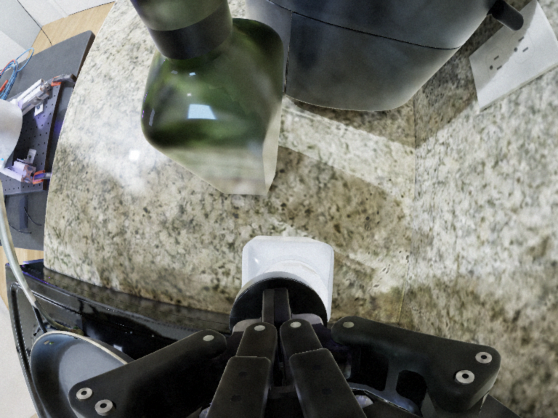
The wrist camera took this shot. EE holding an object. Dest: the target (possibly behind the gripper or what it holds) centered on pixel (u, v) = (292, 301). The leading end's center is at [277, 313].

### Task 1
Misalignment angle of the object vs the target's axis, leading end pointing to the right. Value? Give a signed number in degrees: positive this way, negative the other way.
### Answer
-1
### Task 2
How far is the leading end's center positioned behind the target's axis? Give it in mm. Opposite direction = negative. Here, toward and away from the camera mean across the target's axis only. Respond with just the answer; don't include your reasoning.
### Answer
+2.9
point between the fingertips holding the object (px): [277, 304]
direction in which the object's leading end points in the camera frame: [-0.06, 0.06, 1.00]
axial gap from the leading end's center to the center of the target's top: 10.0 mm
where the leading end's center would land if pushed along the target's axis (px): [276, 308]
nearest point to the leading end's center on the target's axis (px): [293, 306]
